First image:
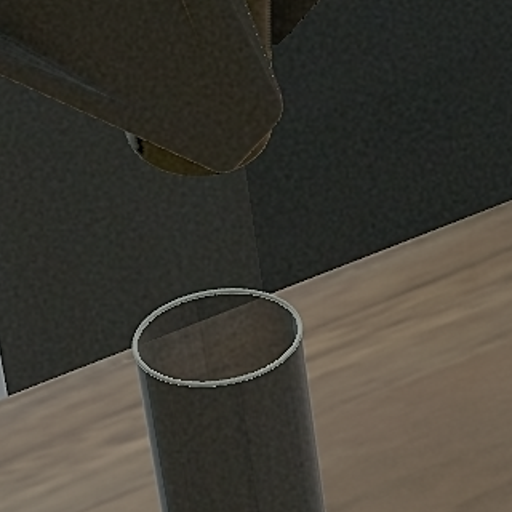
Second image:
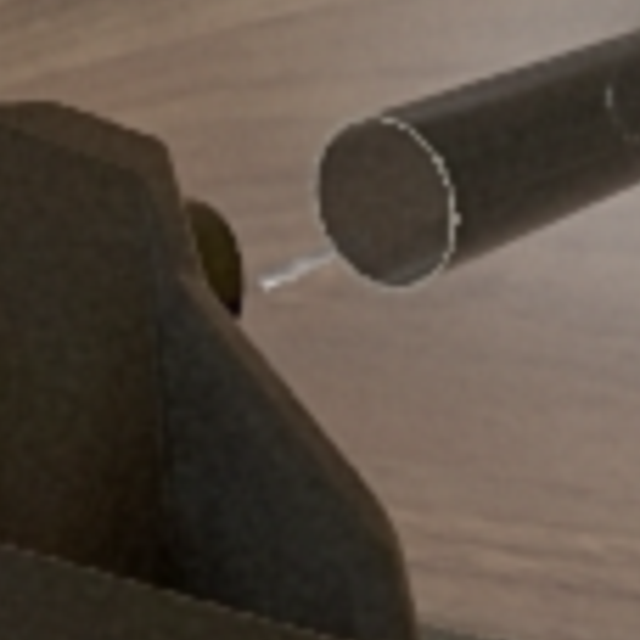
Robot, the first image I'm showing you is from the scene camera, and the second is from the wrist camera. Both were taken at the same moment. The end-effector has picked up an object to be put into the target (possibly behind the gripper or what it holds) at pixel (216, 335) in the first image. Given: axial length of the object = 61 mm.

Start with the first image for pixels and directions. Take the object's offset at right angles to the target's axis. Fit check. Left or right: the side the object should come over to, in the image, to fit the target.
Left

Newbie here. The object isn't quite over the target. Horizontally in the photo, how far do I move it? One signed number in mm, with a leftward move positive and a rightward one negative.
+1 mm

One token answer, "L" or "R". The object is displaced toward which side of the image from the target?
R

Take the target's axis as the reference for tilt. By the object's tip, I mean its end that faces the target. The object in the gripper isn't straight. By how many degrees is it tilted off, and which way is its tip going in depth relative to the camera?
13°, tip away from the camera

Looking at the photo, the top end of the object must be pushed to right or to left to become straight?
left

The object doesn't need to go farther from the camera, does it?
No, it doesn't.

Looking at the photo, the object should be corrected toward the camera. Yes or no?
Yes
